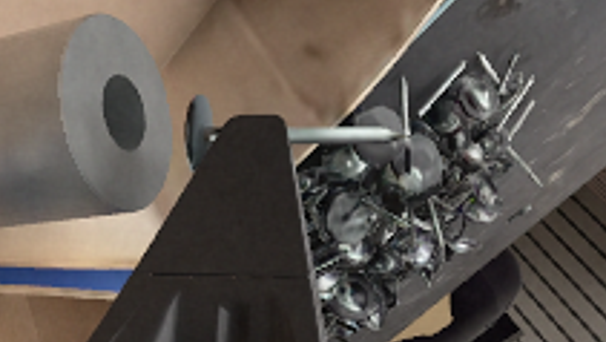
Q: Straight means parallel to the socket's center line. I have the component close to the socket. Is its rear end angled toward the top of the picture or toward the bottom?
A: Bottom

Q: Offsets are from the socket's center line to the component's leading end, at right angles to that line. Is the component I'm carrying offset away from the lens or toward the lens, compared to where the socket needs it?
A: It's offset toward the lens.

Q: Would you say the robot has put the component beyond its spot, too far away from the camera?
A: No

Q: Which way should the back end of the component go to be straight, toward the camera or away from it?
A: Toward the camera, by 8°.

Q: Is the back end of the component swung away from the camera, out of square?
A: Yes

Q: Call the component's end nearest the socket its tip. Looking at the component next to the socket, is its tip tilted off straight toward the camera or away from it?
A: Its tip is tilted off toward the camera.

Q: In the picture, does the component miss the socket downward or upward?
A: It misses downward in the picture.

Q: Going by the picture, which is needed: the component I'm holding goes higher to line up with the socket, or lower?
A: higher
